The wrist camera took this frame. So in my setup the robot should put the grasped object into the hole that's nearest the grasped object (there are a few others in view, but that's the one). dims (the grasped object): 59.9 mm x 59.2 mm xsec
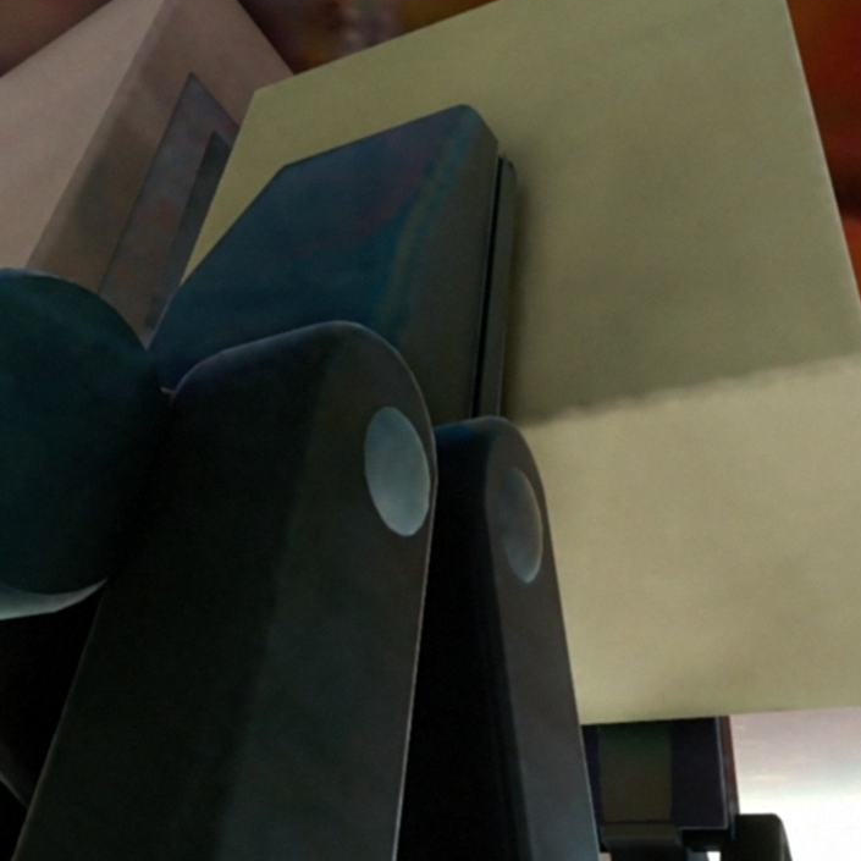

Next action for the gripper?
Tilt the grasped object's tail end 10 deg toward the top of the picture, pivoting on its leading end. Twist it 3 deg clockwise, as seen from its tail end. Move the grasped object 3.4 mm toward the top of the picture and 14.8 mm away from the viewer. Then slide it straight in.
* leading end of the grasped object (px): (335, 420)
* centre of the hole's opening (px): (317, 400)
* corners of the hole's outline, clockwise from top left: (212, 127), (432, 379), (424, 681), (101, 441)
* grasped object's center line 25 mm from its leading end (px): (520, 382)
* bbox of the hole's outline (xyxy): [101, 127, 432, 681]
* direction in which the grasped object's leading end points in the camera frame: [-0.91, 0.19, 0.37]
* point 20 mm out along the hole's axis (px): (435, 349)
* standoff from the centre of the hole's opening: 9.7 mm
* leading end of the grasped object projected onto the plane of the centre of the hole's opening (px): (274, 445)
